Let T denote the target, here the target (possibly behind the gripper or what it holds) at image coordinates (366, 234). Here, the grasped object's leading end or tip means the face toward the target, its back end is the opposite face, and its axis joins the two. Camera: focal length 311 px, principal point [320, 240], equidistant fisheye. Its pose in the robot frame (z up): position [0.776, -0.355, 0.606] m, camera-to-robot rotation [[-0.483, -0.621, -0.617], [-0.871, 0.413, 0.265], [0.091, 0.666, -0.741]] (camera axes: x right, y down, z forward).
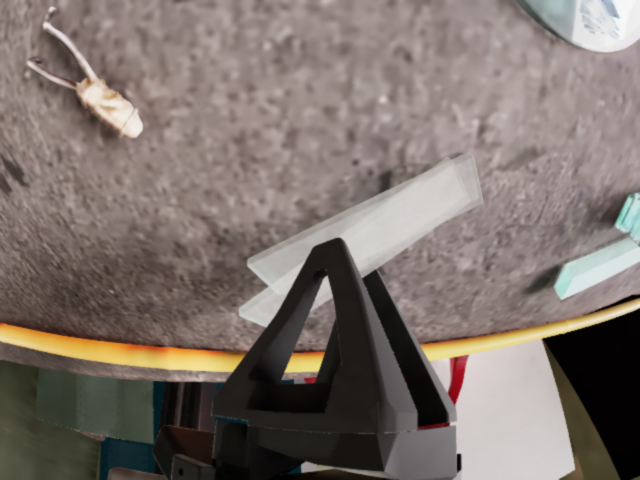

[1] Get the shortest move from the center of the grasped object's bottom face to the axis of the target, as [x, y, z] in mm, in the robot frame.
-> [-0.5, -10.3, 0.0]
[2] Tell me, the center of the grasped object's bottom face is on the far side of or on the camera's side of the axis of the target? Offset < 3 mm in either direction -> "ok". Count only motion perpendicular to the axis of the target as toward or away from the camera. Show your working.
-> Leading end at [349, 254], target at [366, 234]
Gap along the axis ≈ 7.8 mm
Pushed straight on, it lands at [346, 243]
Its miss has a component of 3.0 px away from the camera
Scale that way ≈ 1.56 px/mm
Offset = 3.0 / 1.56 = 1.9 mm
Final answer: ok
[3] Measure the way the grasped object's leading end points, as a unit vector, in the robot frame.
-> [0.10, 0.11, -0.99]
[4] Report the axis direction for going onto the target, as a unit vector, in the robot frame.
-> [0.00, 0.00, -1.00]
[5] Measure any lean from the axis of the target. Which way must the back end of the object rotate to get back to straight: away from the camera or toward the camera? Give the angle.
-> Toward the camera, 4°
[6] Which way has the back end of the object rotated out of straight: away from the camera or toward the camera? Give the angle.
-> Away from the camera, 4°
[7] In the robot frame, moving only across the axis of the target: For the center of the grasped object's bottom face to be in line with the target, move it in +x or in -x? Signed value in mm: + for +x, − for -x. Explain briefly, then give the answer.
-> Move right ≈ 10.1 mm, along [-0.23, -0.97, 0.00]
Move away from the camera ≈ -1.9 mm, along [-0.97, 0.23, 0.00]
x: 10.1 × -0.23 + -1.9 × -0.97 = -0.5 mm
Final answer: -0.5
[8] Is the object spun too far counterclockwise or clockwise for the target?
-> Counterclockwise
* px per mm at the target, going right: 2.1
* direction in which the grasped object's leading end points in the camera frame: [-0.24, -0.67, 0.70]
